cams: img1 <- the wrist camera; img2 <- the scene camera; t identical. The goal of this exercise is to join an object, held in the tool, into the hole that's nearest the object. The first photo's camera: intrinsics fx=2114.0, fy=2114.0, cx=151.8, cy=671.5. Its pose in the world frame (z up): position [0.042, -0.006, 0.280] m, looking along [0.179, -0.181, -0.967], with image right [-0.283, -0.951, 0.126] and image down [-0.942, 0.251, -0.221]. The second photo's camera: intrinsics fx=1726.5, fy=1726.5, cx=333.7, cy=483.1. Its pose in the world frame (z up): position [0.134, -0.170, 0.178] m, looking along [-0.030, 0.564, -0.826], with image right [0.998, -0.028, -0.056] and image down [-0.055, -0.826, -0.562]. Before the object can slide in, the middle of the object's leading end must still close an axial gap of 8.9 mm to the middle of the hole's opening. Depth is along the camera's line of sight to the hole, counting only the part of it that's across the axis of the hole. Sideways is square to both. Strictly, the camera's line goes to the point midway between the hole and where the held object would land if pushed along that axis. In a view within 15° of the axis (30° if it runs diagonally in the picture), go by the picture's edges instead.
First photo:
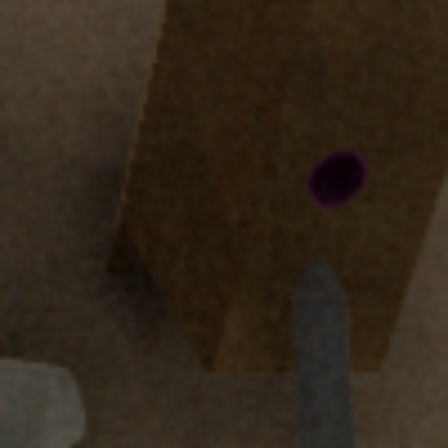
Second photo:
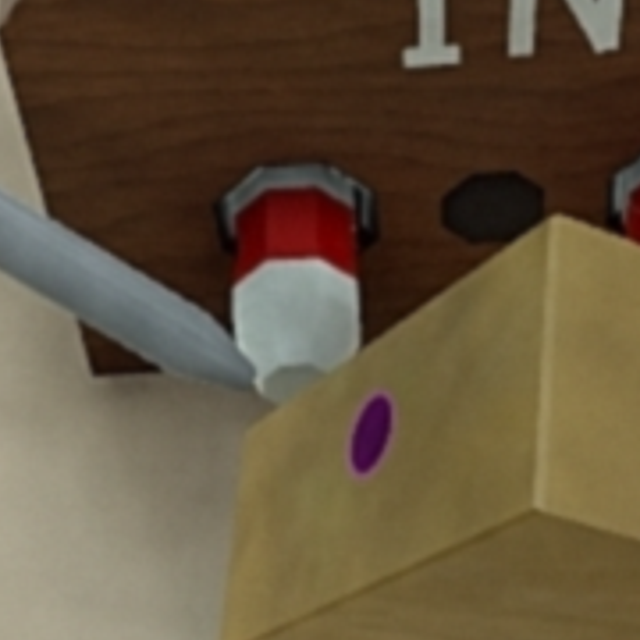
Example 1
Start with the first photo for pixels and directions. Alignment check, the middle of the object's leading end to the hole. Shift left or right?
Right
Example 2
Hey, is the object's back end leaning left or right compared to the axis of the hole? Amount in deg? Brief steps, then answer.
Leading end at (318, 266)
30 mm back along its center line: (325, 443)
If it were straight, that would be at (421, 426)
The difference has a component of 88.0 px left
At about 9.73 px/mm, that's 88.0 / 9.73 = 9.0 mm
Its back end leans asin(9.0 / 30) = 17° that way, so its leading end points right
So: Left, 17°
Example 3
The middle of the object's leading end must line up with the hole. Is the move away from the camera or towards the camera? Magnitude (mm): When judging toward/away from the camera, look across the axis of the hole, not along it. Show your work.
The first photo: leading end at (318, 266), hole at (337, 179)
The second photo: leading end at (252, 381), hole at (370, 434)
Let g be the gap along the axis, d the offset away from the first photo's camera, and s the offset to the right in the first photo
s ≈ -7.2 mm
In the first photo it looks 6.6 mm out along the axis: 0.64 g + 0.77 d + 0.02 s = 6.6
In the second photo it looks 11.1 mm out along the axis: 0.91 g + 0.15 d - 0.39 s = 11.1
Solving: g = 8.9 mm, d = 1.4 mm
So: Towards, 1.4 mm
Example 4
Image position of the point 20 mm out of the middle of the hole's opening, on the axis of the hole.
(404, 276)
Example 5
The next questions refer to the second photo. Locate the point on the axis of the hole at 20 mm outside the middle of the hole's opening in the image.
(153, 368)
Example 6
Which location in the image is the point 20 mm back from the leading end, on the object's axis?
(48, 259)
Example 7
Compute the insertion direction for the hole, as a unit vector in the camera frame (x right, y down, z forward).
[0.88, 0.25, 0.41]
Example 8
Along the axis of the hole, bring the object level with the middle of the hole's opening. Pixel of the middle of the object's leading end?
(342, 408)
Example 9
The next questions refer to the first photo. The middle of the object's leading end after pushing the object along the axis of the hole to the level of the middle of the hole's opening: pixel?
(290, 223)
